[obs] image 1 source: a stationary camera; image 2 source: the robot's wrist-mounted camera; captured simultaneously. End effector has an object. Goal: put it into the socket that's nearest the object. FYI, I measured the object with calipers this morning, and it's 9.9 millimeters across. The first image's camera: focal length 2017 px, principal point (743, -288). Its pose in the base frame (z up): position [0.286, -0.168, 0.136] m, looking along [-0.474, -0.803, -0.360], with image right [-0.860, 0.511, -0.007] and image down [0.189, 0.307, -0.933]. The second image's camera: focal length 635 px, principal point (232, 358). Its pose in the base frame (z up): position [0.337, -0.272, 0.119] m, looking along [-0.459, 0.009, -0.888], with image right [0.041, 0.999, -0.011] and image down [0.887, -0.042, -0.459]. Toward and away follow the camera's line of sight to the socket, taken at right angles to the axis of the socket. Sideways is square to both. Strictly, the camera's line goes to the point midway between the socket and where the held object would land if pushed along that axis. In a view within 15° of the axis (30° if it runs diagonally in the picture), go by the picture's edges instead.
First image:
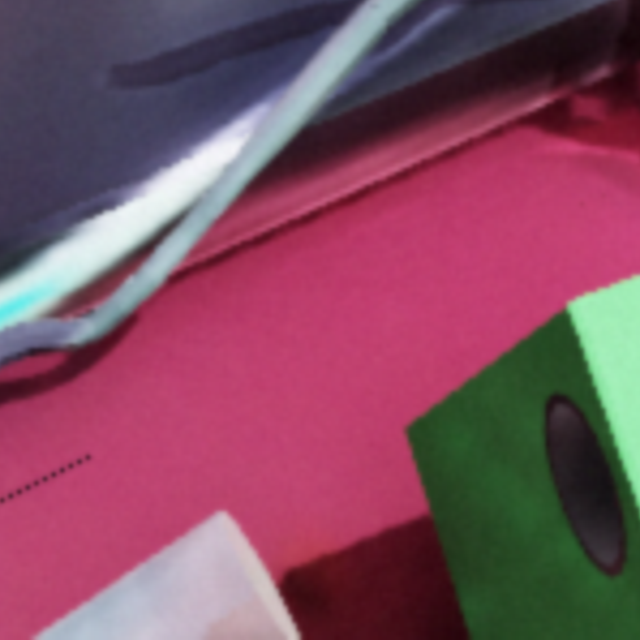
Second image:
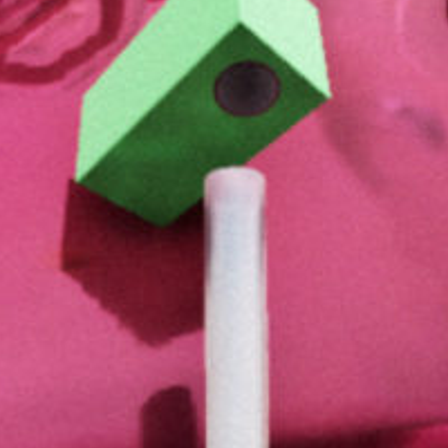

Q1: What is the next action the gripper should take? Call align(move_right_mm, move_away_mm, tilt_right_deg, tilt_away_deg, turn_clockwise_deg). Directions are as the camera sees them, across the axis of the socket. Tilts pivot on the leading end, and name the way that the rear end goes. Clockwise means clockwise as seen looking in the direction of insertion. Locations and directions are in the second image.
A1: align(3.1, 0.1, 3, -21, 0)
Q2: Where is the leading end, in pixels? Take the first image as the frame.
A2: (261, 579)
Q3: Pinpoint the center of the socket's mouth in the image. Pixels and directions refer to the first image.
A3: (583, 484)
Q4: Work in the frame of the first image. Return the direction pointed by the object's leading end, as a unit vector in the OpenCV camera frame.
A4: [0.82, -0.50, 0.29]
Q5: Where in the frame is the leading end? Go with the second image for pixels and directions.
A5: (234, 179)
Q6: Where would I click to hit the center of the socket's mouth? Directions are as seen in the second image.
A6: (247, 90)
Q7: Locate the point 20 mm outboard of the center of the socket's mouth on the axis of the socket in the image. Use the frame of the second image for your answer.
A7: (253, 172)
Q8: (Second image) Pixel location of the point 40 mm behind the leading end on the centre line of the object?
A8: (237, 419)
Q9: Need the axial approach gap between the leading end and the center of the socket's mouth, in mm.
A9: 21.3 mm
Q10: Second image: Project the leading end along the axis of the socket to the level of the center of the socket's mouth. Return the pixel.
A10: (230, 91)
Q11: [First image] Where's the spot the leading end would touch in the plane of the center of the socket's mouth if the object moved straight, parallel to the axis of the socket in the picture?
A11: (563, 457)
